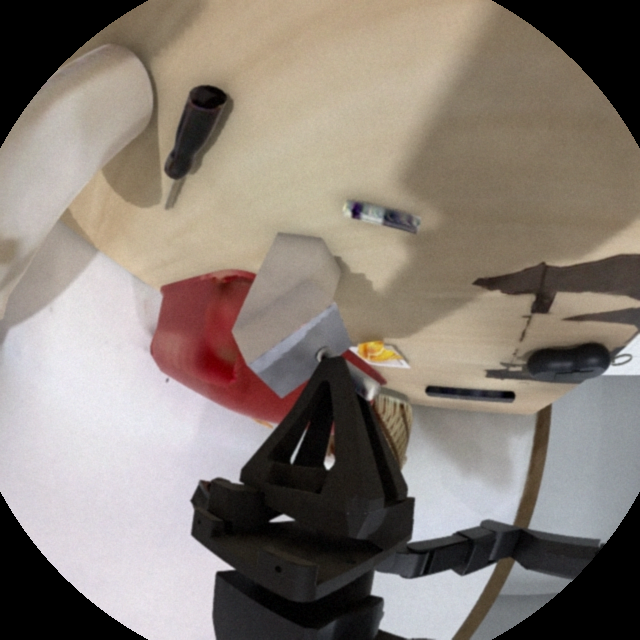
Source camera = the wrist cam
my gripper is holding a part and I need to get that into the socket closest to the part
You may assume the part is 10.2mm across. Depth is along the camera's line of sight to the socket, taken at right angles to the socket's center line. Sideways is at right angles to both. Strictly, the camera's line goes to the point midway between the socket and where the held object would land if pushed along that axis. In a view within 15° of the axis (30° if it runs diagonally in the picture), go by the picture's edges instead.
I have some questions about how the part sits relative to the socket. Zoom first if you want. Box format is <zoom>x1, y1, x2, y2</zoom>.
<zoom>290, 320, 390, 420</zoom>
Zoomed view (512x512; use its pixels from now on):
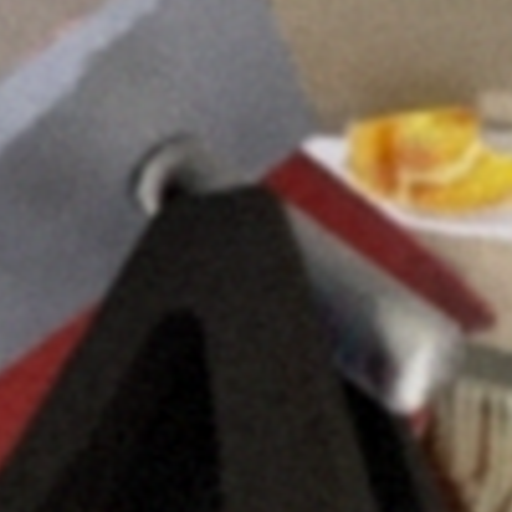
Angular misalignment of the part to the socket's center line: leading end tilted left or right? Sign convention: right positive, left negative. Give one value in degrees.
-8
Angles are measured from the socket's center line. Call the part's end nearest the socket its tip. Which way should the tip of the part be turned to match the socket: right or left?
Right
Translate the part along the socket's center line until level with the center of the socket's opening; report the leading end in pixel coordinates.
(168, 171)
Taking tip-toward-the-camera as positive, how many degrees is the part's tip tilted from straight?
-7 degrees
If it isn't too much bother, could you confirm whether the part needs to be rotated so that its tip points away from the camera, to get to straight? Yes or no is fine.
No
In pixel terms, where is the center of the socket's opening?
(168, 174)
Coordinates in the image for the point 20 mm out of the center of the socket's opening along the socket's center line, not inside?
(263, 281)
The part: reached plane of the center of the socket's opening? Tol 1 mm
yes
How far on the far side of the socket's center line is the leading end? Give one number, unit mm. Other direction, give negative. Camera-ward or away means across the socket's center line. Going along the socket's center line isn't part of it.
-0.4
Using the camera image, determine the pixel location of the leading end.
(169, 173)
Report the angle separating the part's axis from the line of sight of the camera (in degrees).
45
